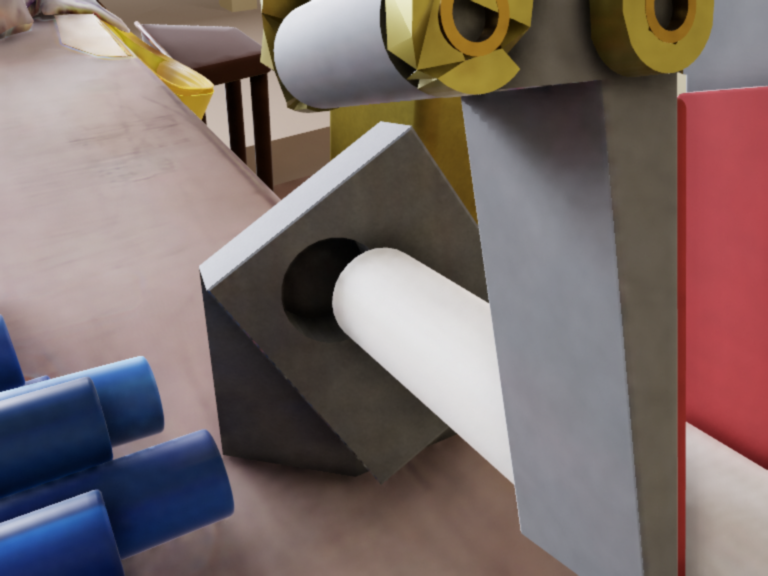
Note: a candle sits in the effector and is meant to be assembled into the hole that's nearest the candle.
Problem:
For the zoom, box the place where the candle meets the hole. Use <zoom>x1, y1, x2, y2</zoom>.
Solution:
<zoom>260, 180, 570, 490</zoom>
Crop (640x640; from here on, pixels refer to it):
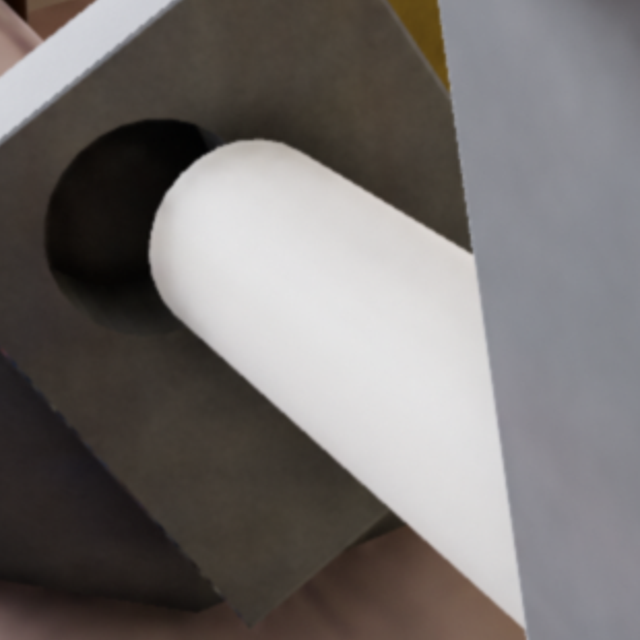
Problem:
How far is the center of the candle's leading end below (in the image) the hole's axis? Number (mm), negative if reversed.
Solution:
-0.2
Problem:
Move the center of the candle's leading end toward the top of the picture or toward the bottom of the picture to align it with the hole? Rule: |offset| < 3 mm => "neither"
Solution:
neither
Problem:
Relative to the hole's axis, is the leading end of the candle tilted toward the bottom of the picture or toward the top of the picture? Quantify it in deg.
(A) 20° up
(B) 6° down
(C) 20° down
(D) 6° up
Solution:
D
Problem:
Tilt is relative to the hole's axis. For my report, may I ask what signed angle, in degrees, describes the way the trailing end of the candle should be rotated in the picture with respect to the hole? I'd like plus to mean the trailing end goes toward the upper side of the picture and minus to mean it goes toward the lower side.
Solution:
+6°
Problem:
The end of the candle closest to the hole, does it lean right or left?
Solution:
It leans left.
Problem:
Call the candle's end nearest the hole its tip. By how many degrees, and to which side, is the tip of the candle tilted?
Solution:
10° to the left
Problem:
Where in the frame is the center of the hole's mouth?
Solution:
(155,229)
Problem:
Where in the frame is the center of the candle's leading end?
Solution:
(238,234)
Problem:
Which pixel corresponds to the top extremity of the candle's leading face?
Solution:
(243,136)
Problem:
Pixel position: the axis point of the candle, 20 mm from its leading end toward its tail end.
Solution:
(328,300)
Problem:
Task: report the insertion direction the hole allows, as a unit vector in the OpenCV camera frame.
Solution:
[-0.31, -0.25, 0.92]
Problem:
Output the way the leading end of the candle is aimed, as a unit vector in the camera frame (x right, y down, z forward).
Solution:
[-0.47, -0.34, 0.81]
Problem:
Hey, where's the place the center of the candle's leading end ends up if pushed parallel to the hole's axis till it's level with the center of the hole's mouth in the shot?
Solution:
(224,221)
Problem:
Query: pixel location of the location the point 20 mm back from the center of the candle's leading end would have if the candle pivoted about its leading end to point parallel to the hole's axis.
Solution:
(296,285)
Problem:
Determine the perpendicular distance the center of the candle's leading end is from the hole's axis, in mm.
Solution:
8.4
